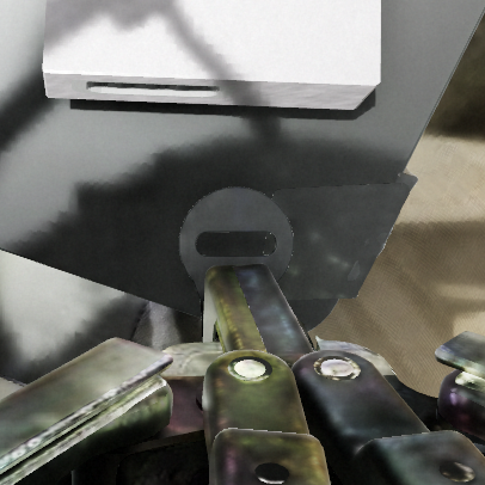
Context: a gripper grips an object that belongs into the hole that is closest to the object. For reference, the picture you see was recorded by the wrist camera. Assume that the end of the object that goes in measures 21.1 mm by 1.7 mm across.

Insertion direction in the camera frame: [0.05, -0.99, 0.13]
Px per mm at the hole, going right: 5.1

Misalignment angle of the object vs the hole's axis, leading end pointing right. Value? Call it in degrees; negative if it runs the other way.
-2

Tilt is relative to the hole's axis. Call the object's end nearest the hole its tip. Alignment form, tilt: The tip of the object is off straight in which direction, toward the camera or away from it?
The tip is off straight by 8° toward the camera.

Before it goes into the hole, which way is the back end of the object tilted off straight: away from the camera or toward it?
The back end is tilted 8° away from the camera.
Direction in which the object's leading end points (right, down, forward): [0.00, -1.00, 0.00]

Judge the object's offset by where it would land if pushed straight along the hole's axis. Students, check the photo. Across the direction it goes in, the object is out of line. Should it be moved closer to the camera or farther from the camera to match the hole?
Farther

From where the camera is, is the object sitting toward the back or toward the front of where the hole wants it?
front
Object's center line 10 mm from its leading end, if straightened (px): (234, 239)

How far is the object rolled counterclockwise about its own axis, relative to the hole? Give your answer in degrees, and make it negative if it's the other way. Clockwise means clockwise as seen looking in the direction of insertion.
5
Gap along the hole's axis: 20.8 mm
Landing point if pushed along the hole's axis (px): (238, 78)

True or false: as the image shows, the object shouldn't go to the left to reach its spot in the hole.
False

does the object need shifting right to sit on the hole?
no
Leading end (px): (235, 186)
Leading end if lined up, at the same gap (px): (148, 192)
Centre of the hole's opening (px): (152, 89)
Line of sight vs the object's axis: 85 degrees
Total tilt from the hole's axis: 8 degrees
